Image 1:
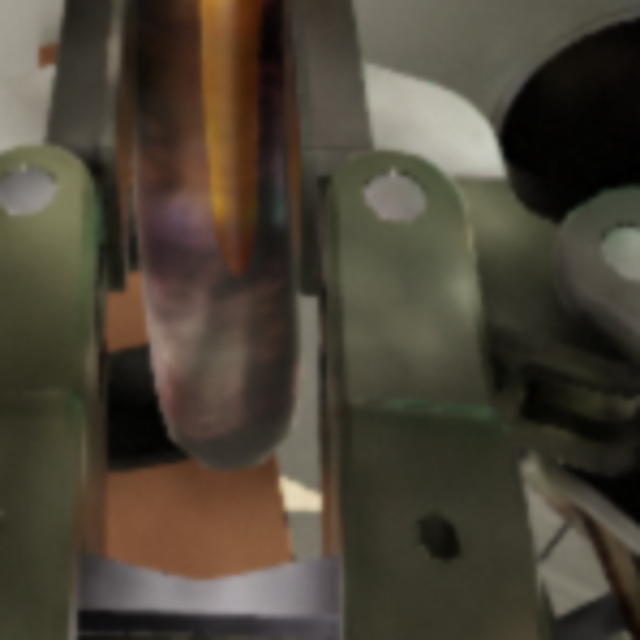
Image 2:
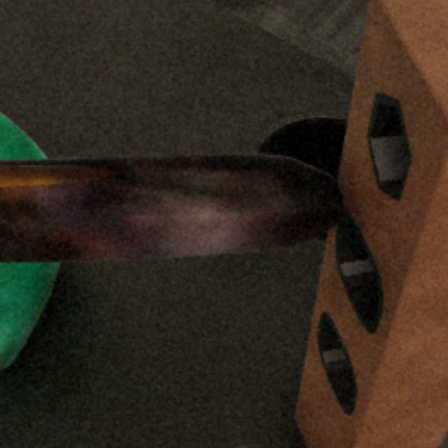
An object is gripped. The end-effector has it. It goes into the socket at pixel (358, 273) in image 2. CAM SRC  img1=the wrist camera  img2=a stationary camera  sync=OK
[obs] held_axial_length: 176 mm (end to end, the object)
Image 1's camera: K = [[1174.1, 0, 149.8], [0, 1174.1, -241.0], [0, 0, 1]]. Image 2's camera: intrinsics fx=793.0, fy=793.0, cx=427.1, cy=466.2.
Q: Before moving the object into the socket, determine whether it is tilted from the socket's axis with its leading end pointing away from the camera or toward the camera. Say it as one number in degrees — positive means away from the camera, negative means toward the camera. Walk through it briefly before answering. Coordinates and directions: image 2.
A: If it were straight, the object would be seen about 70° from end-on
It's seen about 73° from end-on
Its rear end leans 73 - 70 = 3° away from the camera, so its leading end points toward the camera
Answer: -3

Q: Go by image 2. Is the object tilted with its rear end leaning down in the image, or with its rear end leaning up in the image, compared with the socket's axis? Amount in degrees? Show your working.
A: Leading end at [336, 200]
50 mm back along its center line: [104, 203]
If it were straight, that would be at [110, 227]
The difference has a component of 25.6 px up in the image
At about 5.16 px/mm, that's 25.6 / 5.16 = 5.0 mm
Its rear end leans asin(5.0 / 50) = 6° that way, so its leading end points down in the image
Answer: 6 deg up

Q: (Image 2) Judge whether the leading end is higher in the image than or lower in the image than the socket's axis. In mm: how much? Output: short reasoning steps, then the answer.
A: Leading end at [336, 200], socket at [358, 273]
Gap along the axis ≈ 2.3 mm
Pushed straight in, it lands at [346, 198]
Its miss has a component of 75.6 px up in the image
Scale that way ≈ 4.45 px/mm
Offset = 75.6 / 4.45 = 17.0 mm
Answer: 17.0 mm higher
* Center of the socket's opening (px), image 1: [147, 403]
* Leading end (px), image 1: [232, 446]
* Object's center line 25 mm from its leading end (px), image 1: [229, 339]
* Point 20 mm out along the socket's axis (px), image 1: [127, 320]
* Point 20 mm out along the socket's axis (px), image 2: [276, 286]
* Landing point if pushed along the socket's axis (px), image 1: [233, 455]
